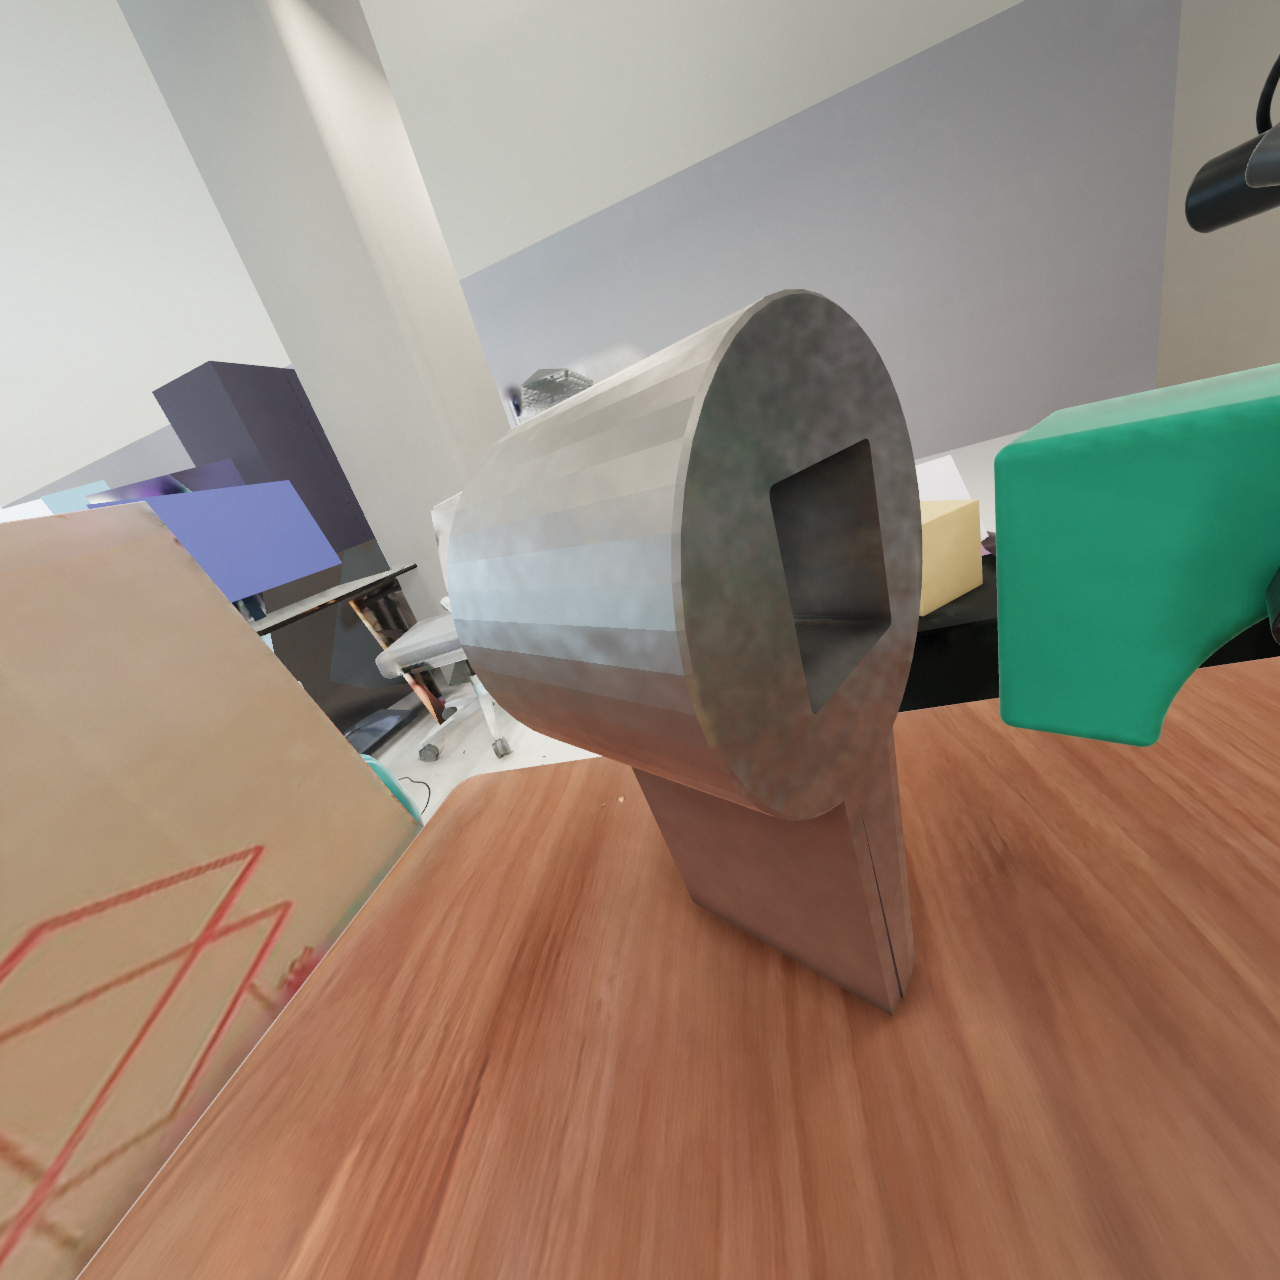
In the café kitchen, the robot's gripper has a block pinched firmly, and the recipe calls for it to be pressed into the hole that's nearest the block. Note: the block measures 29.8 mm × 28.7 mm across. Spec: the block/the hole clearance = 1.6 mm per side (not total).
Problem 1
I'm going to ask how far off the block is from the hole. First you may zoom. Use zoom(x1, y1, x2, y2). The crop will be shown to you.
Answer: zoom(520, 180, 1280, 940)
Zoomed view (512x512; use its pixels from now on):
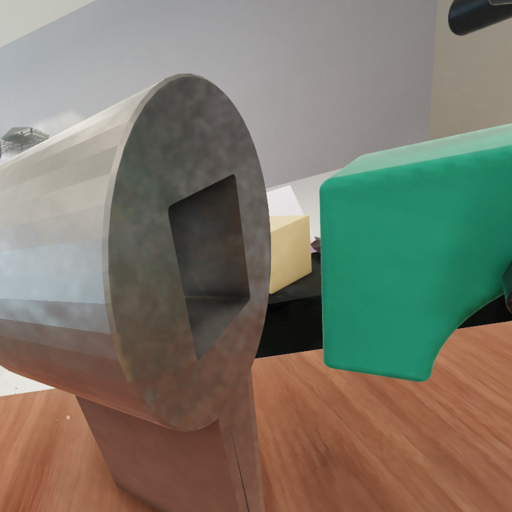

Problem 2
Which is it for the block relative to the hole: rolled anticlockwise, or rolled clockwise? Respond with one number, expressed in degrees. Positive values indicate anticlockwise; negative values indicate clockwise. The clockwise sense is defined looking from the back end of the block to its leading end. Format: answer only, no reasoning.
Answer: -2

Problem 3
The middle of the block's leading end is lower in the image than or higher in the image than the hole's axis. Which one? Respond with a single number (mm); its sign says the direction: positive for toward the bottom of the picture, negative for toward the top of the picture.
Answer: -0.1

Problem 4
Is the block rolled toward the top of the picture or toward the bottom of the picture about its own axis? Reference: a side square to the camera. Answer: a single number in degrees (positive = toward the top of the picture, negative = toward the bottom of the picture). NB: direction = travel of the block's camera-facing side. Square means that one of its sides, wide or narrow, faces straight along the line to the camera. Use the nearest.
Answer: -17

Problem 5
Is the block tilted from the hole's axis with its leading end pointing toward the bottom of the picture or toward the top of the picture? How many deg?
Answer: 1° up

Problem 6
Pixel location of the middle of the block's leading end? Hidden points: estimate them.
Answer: (339, 255)

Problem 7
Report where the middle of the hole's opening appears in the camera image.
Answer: (217, 262)

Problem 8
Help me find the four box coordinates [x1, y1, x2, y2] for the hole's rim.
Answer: [166, 172, 250, 362]

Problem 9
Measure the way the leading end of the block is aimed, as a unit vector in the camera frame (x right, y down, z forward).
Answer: [-0.68, -0.07, 0.73]

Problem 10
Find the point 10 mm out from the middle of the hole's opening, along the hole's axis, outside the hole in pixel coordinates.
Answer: (266, 260)

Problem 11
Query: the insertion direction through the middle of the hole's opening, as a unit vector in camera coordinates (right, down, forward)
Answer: [-0.69, -0.05, 0.72]

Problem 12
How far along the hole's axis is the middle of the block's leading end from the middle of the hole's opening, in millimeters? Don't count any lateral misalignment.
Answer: 21.9 mm

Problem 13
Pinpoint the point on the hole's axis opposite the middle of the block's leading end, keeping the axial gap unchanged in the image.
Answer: (339, 256)

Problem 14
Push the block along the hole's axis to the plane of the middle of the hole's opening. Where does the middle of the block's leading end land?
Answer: (217, 262)
